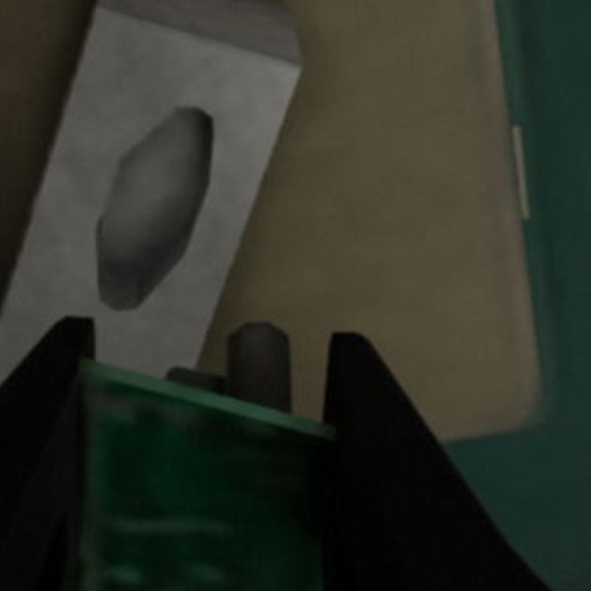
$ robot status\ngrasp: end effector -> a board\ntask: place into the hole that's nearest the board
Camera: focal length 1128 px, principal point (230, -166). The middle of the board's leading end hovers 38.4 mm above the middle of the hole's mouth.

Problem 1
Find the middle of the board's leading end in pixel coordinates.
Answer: (206, 406)
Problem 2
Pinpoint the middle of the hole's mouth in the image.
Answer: (151, 209)
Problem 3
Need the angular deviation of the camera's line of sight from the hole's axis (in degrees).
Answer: 31.2°
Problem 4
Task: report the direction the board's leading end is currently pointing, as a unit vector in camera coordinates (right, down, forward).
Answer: [-0.03, -0.51, 0.86]
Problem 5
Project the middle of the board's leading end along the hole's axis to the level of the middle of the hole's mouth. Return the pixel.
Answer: (208, 193)
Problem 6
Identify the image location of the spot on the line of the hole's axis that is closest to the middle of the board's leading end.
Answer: (129, 427)
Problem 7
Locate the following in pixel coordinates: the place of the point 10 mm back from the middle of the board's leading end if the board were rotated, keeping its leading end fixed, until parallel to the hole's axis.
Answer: (205, 488)
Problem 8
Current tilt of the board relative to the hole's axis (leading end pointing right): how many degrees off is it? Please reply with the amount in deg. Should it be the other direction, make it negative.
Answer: -1.8
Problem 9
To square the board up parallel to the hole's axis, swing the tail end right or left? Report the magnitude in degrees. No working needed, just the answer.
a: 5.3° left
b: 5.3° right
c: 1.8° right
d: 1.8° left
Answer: d
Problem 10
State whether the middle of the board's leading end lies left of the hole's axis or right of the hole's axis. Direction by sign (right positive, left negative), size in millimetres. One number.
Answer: +7.2
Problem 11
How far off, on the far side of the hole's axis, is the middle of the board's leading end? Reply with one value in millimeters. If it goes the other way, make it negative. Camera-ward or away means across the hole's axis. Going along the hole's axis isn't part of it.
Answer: -2.7
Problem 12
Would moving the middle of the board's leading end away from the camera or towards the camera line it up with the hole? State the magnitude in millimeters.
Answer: away, 2.7 mm
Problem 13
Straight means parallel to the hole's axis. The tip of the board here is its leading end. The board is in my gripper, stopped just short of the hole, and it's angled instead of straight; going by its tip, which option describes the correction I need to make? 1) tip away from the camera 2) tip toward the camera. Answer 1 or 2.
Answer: 1
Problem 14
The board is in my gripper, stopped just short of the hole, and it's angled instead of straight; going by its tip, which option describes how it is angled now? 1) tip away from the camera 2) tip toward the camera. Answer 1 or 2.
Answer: 2
